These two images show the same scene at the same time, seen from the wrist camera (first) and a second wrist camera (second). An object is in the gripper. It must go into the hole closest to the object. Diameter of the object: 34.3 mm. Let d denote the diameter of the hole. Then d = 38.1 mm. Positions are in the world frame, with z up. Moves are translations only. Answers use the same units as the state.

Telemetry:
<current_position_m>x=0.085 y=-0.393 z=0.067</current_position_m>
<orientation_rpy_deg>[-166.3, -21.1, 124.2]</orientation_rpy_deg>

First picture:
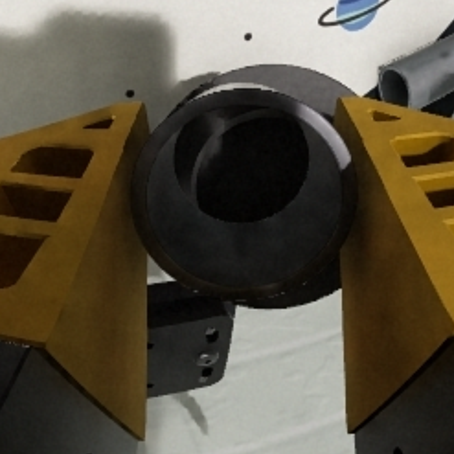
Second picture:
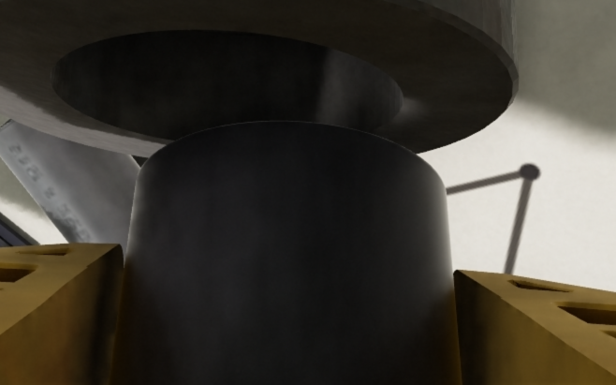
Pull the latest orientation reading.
[-166.3, -21.1, 124.2]
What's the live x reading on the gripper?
0.085 m
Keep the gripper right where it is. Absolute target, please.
x=0.085 y=-0.393 z=0.067
